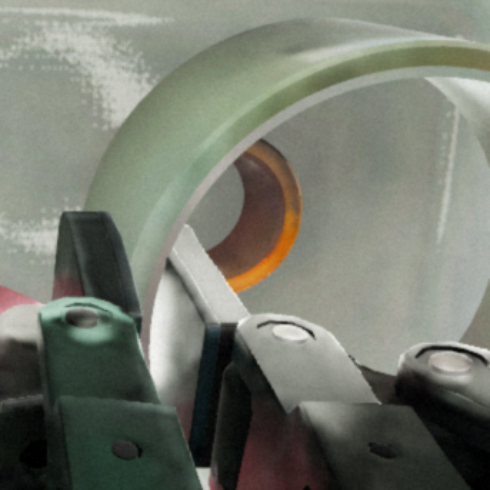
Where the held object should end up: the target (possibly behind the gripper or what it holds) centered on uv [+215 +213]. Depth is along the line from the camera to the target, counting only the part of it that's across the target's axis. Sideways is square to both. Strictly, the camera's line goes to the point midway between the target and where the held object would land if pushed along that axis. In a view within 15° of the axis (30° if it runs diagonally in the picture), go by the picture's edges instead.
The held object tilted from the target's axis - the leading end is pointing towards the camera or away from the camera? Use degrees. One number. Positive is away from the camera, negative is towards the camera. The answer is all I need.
4

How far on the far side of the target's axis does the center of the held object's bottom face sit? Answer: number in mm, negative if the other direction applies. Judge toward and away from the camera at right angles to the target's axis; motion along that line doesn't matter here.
-12

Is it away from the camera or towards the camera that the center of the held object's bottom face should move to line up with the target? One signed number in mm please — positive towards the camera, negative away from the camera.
-12

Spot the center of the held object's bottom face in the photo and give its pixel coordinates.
(299, 250)

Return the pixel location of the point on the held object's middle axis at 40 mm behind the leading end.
(386, 324)

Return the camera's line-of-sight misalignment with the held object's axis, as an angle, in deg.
25°

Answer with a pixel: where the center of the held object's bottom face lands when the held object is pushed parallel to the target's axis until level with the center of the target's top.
(175, 192)

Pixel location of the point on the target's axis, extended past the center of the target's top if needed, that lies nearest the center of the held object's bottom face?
(351, 277)
